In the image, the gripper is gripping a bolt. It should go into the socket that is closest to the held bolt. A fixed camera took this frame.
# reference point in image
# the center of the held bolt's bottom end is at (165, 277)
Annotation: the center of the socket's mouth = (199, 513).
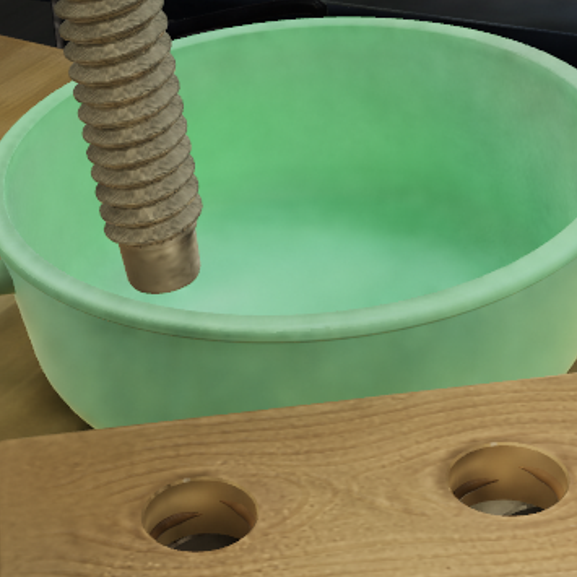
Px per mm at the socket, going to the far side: 5.3
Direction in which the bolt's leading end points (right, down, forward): [0.23, 0.84, 0.49]
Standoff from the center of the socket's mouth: 30.5 mm
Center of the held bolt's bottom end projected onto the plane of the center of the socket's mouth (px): (187, 487)
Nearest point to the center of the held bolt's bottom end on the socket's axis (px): (177, 301)

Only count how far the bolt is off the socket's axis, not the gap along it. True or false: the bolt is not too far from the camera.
False

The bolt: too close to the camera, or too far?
Too far

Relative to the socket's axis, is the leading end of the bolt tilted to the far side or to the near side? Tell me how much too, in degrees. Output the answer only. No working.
Near side, 2 degrees

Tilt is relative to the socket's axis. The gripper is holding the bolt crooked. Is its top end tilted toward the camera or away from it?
away

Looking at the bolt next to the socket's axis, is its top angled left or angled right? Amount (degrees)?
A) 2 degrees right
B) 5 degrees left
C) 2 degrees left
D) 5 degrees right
B

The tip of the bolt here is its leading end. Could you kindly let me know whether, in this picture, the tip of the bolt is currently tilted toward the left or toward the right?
The tip is tilted toward the right.
